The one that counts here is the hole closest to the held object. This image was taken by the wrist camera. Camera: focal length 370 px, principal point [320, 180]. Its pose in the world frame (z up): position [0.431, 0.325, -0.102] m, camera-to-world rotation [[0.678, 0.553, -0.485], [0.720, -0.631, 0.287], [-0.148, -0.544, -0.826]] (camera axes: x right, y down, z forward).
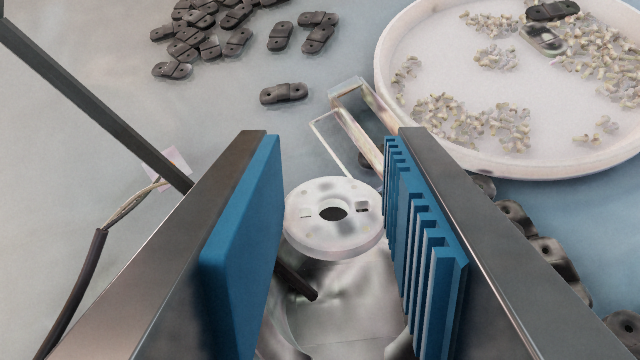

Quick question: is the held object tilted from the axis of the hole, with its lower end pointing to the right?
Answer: no

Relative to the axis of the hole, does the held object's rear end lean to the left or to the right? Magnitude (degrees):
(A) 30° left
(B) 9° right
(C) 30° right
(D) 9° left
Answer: B

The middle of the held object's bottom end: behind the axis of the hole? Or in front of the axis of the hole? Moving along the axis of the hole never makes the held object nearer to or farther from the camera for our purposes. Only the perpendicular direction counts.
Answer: behind

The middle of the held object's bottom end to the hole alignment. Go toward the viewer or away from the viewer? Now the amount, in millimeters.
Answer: toward, 12 mm

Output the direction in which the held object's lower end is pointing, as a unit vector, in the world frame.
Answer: [0.13, -0.26, -0.96]

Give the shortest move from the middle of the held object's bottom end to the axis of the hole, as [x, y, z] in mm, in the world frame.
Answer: [9.1, -8.2, 0.0]

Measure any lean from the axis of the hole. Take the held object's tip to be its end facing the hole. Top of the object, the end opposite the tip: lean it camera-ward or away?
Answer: Camera-ward

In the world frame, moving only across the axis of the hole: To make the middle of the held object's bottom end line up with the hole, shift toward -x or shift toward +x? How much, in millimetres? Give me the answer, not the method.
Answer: +x, 9 mm

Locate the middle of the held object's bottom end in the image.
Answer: [333, 217]

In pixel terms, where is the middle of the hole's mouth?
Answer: [338, 274]

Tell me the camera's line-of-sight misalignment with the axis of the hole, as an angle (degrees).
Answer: 20°
